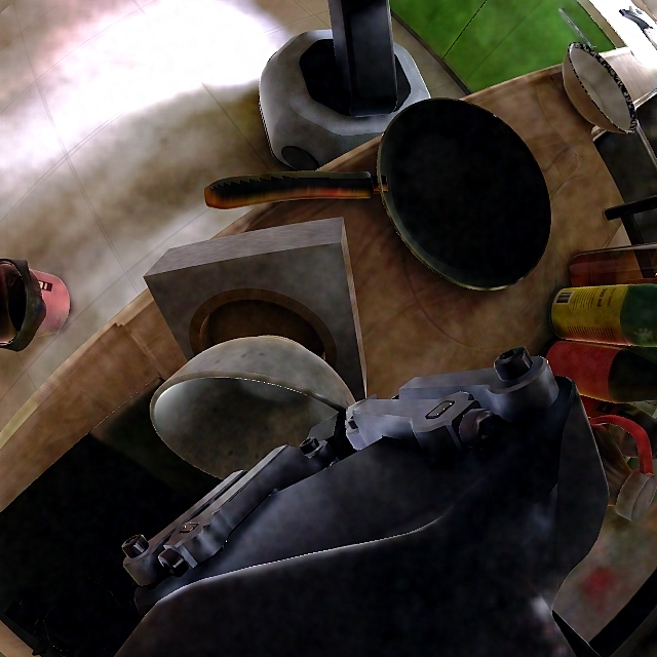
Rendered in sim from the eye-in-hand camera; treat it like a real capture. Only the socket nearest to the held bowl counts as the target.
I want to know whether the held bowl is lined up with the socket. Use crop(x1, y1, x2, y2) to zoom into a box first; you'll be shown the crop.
crop(90, 200, 440, 550)
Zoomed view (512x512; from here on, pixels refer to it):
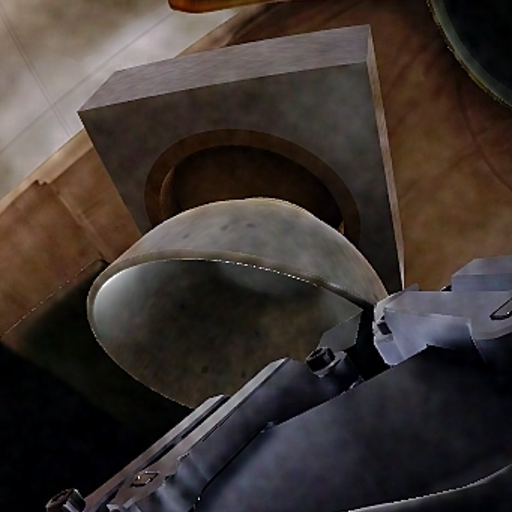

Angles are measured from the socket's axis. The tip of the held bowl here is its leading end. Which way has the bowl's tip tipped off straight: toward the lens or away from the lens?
Toward the lens, by 2°.

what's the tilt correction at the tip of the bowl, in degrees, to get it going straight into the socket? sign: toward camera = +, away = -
-2°

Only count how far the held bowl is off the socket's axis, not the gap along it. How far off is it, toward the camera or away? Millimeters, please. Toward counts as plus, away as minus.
+16.5 mm

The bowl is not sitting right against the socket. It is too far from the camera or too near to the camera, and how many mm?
Too near to the camera, by 16.5 mm.

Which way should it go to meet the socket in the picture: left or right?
Left

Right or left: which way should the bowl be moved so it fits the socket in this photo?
left
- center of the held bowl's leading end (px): (271, 242)
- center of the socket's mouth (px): (248, 223)
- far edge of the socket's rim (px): (234, 280)
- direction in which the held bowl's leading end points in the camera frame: [0.06, -0.65, 0.76]
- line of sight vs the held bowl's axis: 49 degrees
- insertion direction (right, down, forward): [0.07, -0.63, 0.78]
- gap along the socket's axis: 22.9 mm
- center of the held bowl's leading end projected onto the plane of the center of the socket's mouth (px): (280, 205)
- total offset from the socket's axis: 20.1 mm
